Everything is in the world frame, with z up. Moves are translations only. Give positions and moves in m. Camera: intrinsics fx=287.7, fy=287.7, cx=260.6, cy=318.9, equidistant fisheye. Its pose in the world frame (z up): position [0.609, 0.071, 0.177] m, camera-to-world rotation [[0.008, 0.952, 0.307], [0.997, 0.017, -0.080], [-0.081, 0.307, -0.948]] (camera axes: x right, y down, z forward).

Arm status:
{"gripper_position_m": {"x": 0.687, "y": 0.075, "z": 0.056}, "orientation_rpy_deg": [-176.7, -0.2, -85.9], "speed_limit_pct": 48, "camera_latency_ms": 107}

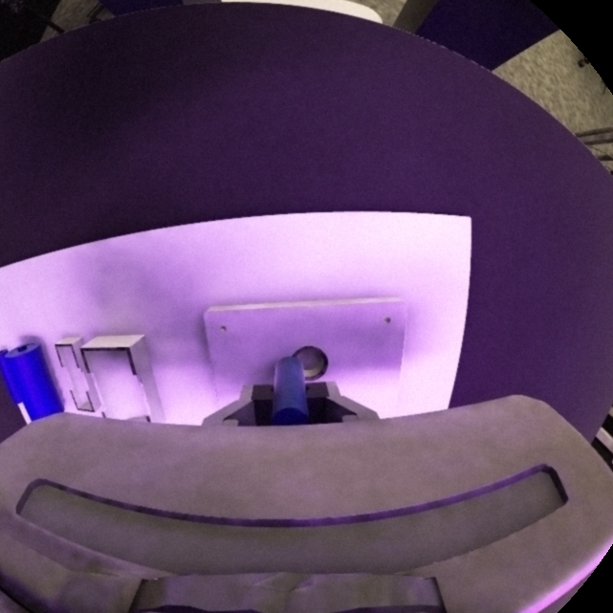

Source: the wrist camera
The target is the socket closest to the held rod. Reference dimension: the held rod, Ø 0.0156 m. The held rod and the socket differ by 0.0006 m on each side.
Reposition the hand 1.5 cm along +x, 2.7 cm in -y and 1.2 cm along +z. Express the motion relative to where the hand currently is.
{"x": 0.015, "y": -0.027, "z": 0.012}

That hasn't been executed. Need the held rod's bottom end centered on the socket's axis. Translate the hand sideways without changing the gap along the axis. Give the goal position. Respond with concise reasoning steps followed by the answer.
Now at {"x": 0.687, "y": 0.075, "z": 0.056}
Move by {"x": -0.003, "y": 0.011, "z": 0.000}
x: 0.687 - 0.003 = 0.684
y: 0.075 + 0.011 = 0.086
z: 0.056 + 0.000 = 0.056
Answer: {"x": 0.684, "y": 0.086, "z": 0.056}

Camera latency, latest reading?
107 ms
